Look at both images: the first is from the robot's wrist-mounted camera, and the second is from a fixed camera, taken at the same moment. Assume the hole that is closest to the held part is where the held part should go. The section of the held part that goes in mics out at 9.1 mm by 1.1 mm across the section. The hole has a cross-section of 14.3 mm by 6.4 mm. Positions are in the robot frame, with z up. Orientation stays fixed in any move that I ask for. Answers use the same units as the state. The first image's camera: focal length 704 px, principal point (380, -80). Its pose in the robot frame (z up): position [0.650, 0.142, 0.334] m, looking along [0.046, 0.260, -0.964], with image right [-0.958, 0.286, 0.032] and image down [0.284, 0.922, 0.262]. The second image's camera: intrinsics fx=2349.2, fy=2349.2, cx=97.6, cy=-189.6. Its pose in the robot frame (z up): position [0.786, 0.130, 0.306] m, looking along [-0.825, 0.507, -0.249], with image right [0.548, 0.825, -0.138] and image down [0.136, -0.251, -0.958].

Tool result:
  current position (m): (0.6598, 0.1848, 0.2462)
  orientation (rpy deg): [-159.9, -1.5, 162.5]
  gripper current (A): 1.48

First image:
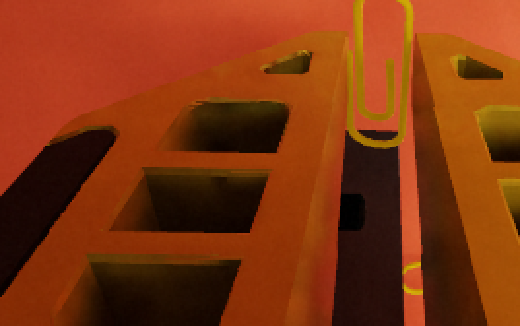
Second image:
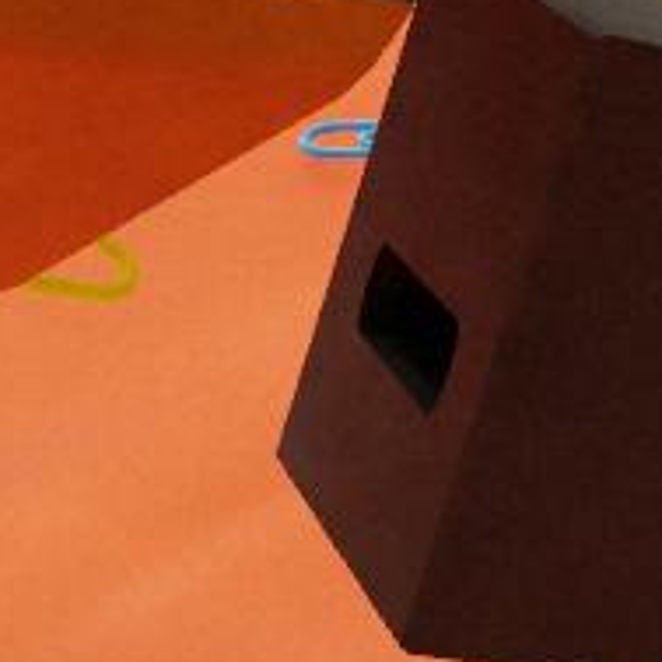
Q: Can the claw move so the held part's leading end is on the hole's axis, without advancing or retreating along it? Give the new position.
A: (0.6675, 0.1830, 0.2483)

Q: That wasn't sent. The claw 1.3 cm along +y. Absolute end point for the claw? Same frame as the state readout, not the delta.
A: (0.6598, 0.1978, 0.2462)
